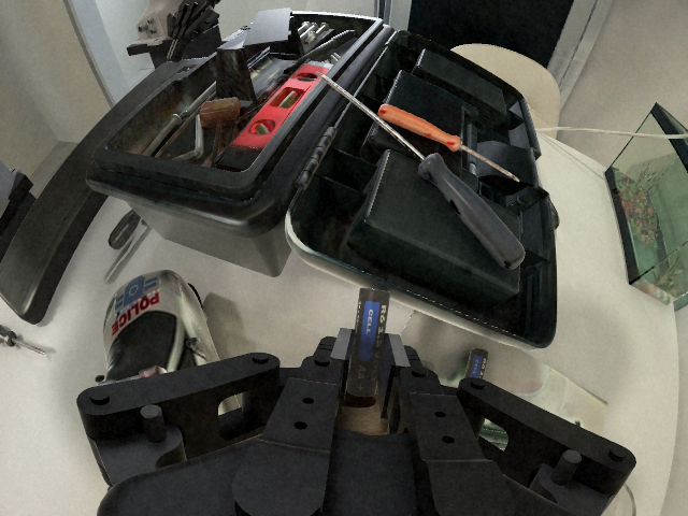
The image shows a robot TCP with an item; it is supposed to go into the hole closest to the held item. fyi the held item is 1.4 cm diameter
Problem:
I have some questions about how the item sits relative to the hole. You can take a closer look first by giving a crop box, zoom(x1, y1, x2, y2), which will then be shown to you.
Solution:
zoom(290, 300, 470, 480)
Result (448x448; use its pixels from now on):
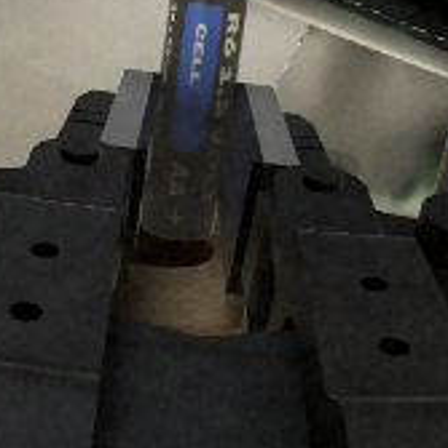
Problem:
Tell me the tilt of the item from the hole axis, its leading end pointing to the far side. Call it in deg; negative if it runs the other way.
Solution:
-1
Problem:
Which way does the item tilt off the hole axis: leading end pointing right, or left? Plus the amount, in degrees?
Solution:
left, 1 degree
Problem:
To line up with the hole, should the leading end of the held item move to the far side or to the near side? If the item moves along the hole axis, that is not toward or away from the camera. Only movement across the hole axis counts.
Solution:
near side
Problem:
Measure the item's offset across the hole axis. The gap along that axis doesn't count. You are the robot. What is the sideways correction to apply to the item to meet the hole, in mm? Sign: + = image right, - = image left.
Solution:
-2 mm
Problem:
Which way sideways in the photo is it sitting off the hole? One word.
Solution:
right
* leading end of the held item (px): (175, 232)
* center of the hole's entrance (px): (160, 246)
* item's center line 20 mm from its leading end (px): (190, 132)
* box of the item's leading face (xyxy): [137, 219, 212, 246]
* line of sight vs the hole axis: 68 degrees
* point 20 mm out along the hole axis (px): (173, 145)
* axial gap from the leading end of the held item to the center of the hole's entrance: 2 mm
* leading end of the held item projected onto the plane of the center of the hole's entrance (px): (173, 242)
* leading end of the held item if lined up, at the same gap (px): (162, 236)
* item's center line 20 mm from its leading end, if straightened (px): (188, 132)
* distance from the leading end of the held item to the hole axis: 4 mm
